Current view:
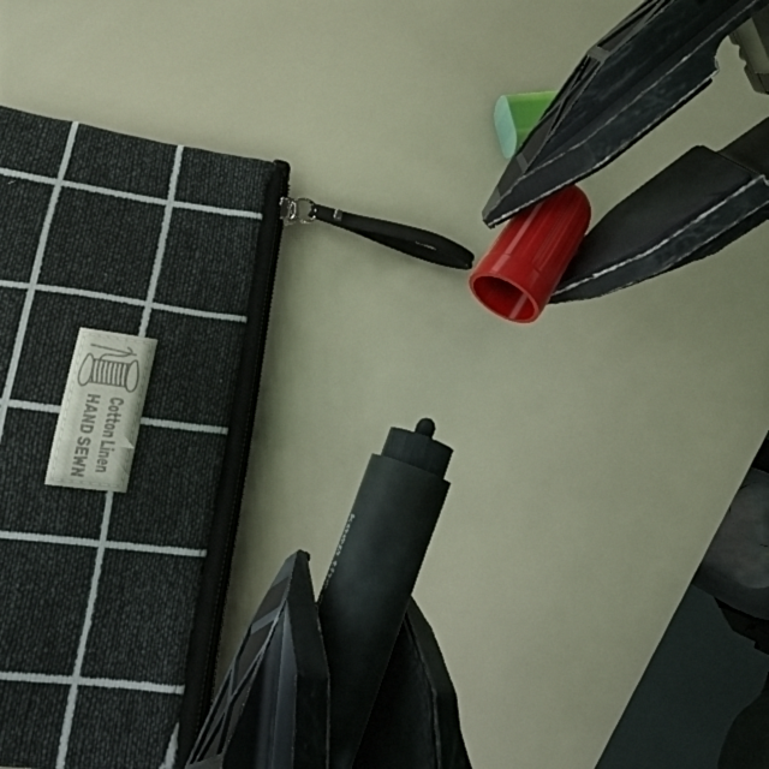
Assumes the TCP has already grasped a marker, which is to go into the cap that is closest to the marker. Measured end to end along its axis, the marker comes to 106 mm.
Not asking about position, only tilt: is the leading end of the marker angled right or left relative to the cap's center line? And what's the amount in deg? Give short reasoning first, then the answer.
Leading end at [429, 418]
50 mm back along its center line: [349, 637]
If it were straight, that would be at [304, 617]
The difference has a component of 50.0 px right
At about 4.83 px/mm, that's 50.0 / 4.83 = 10.4 mm
Its rear end leans asin(10.4 / 50) = 12° that way, so its leading end points left
=> left, 12°
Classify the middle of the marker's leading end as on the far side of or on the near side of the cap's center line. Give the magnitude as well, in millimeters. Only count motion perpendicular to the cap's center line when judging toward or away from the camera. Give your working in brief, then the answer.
Leading end at [429, 418], cap at [503, 298]
Gap along the axis ≈ 35.4 mm
Pushed straight in, it lands at [504, 298]
Its miss has a component of 0.8 px to the near side
Scale that way ≈ 1.95 px/mm
Offset = 0.8 / 1.95 = 0.4 mm
=> near side, 0.4 mm
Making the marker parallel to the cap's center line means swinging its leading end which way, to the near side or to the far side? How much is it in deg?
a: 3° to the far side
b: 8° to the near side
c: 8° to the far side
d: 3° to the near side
a
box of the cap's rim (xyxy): [473, 275, 534, 319]
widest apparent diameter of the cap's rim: 69 px
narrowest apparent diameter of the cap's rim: 32 px
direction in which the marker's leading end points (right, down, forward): [0.35, -0.92, 0.19]
